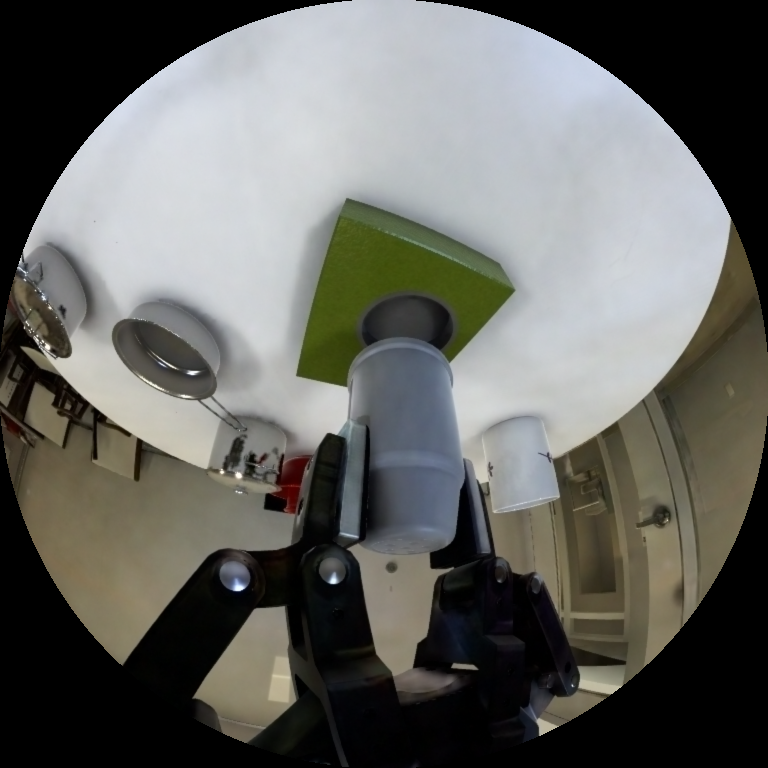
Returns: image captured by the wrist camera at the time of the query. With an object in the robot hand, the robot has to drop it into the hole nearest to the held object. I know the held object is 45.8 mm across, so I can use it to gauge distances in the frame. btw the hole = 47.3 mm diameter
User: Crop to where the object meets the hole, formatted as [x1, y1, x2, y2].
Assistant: [230, 150, 610, 530]
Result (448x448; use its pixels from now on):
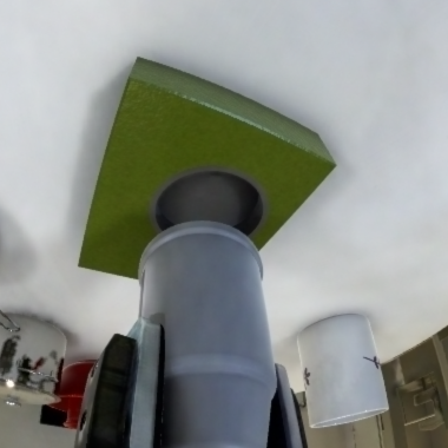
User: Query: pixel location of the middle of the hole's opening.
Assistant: (209, 214)
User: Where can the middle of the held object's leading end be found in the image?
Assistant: (200, 271)
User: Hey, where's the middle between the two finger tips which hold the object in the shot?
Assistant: (200, 355)
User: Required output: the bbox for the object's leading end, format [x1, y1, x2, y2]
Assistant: [139, 219, 261, 312]
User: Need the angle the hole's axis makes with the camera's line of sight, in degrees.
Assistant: 45°
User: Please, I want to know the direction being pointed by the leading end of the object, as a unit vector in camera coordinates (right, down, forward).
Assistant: [0.01, -0.66, 0.75]
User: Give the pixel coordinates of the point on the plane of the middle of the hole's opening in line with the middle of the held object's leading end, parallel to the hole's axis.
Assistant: (197, 214)
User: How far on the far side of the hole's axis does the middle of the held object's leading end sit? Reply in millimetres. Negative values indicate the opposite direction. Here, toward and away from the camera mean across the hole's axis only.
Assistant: -0.6
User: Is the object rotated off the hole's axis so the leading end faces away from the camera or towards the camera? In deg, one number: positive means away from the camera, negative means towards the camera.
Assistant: 14
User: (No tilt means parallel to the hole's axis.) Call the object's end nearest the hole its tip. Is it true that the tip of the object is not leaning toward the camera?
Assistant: Yes
